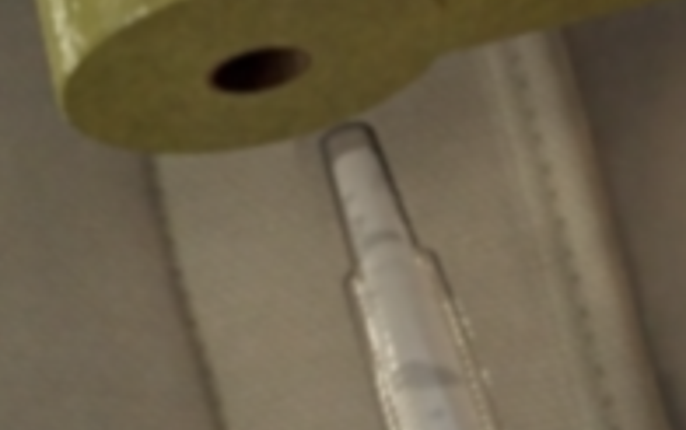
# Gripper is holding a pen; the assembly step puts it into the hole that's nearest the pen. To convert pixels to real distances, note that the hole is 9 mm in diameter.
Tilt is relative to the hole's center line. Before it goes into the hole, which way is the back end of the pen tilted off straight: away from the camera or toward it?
The back end is tilted 12° toward the camera.
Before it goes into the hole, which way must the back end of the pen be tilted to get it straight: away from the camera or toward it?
The back end must be tilted 12° away from the camera.
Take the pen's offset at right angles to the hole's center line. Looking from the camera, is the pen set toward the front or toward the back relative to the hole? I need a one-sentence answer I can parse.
It is set toward the back.
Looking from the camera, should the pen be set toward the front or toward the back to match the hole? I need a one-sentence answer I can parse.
It should be set toward the front.
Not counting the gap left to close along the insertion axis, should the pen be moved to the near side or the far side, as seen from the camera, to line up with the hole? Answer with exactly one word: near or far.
near
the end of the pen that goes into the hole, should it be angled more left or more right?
right
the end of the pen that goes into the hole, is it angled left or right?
left
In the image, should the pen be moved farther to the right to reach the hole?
No
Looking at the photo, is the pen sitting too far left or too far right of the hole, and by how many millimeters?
Too far right, 6.7 mm
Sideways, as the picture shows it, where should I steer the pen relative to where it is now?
Further left
